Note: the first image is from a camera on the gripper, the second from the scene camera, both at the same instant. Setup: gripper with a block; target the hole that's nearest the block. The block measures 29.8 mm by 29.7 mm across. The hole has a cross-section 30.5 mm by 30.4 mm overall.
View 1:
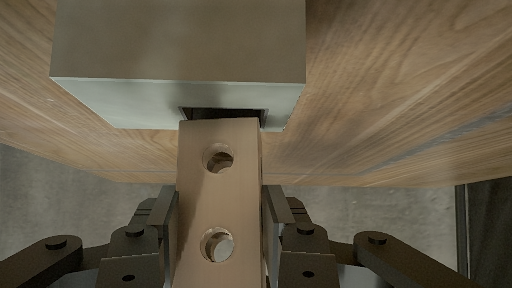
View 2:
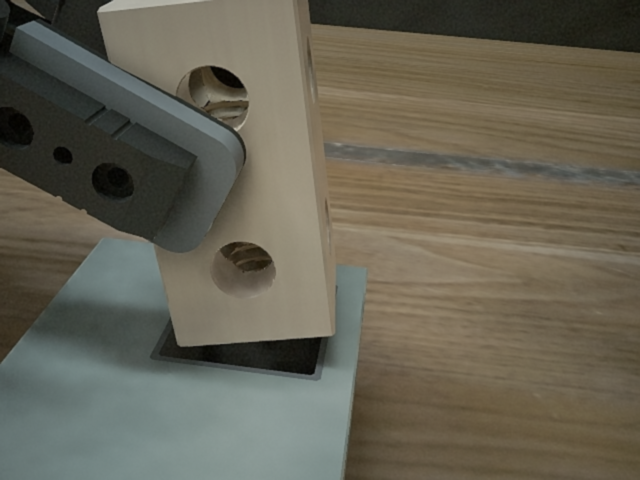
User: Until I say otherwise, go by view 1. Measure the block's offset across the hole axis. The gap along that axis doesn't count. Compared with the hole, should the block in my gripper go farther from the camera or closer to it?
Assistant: It should go closer to the camera.

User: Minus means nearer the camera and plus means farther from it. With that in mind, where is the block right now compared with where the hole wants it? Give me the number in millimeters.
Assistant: +3 mm

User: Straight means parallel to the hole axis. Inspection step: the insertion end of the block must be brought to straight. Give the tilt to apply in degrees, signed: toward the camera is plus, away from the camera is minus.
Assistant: 10°

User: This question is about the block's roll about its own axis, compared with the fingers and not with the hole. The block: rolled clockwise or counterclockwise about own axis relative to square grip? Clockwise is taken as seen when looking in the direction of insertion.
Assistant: Counterclockwise

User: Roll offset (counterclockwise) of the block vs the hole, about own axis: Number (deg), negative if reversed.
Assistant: +6

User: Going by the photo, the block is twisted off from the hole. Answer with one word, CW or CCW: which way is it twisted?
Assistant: CCW

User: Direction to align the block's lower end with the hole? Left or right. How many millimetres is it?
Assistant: 0 mm

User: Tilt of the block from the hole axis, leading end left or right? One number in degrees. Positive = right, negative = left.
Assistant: -1

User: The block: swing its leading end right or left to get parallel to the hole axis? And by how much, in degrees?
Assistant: Right, 1 degree

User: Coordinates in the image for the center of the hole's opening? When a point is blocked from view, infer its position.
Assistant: [224, 118]

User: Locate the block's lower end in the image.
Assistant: [223, 132]

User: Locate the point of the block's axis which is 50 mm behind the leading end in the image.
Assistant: [222, 261]

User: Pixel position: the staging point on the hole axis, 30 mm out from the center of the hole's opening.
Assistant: [222, 194]

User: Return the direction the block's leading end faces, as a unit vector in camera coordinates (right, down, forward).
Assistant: [-0.02, -0.94, 0.35]

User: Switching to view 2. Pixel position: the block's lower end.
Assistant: [263, 300]

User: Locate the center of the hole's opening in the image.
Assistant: [251, 318]

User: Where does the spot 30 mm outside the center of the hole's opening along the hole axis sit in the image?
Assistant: [253, 189]

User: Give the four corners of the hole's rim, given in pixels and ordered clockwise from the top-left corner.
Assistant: [200, 271], [331, 287], [314, 375], [157, 355]

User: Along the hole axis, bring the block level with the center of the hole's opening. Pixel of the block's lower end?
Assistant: [263, 321]

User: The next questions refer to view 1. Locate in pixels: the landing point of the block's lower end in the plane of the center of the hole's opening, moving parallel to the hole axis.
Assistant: [223, 120]

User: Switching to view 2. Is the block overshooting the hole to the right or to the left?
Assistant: right

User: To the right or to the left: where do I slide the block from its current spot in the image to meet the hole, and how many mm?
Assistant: To the left, 2 mm
